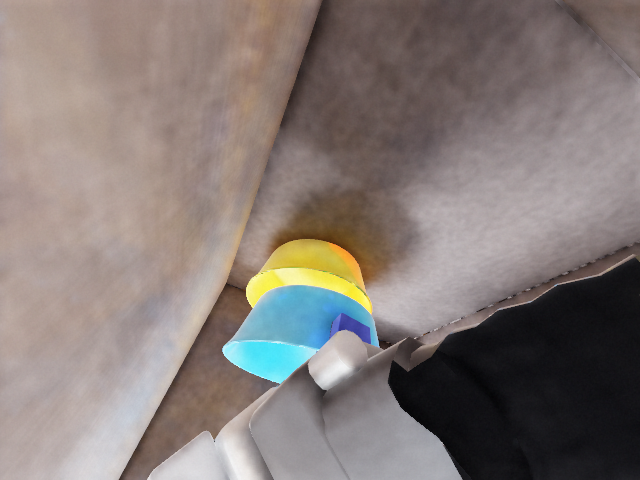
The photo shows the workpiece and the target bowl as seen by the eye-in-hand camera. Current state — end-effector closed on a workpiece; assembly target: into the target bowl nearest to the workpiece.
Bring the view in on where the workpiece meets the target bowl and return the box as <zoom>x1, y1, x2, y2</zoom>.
<zoom>220, 180, 460, 420</zoom>
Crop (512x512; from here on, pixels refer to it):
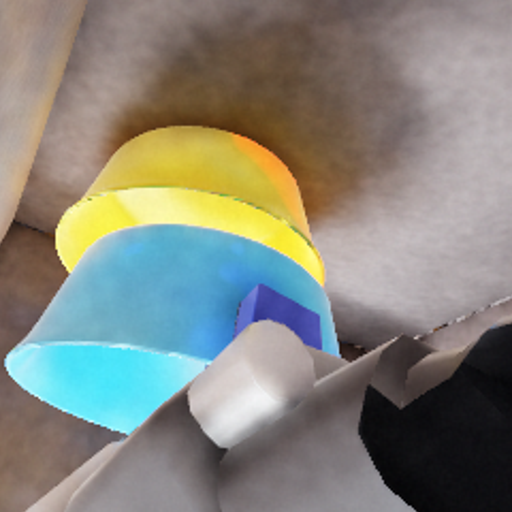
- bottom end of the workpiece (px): (204, 286)
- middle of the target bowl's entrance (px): (187, 270)
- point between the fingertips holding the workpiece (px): (263, 326)
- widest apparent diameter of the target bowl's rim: 261 px
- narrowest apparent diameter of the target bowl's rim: 136 px
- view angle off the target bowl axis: 61 degrees
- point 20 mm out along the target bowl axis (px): (179, 313)
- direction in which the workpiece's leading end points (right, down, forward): [0.18, -0.71, 0.68]
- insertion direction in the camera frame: [0.13, -0.68, 0.72]
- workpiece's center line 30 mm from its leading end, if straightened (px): (192, 364)
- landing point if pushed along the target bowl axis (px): (208, 255)

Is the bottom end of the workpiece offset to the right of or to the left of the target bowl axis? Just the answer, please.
right

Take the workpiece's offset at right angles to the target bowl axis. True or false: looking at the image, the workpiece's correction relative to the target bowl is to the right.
False

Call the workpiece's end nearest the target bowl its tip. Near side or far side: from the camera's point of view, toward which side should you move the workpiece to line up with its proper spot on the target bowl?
Far side

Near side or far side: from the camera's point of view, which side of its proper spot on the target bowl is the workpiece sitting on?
Near side

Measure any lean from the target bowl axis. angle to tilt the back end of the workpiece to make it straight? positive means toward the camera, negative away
+3°

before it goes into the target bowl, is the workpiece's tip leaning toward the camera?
yes

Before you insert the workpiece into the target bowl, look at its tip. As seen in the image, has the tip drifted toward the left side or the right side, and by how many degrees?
The right side, 3 degrees

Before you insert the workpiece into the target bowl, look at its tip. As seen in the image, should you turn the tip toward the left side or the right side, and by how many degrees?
The left side, 3 degrees
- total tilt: 4 degrees
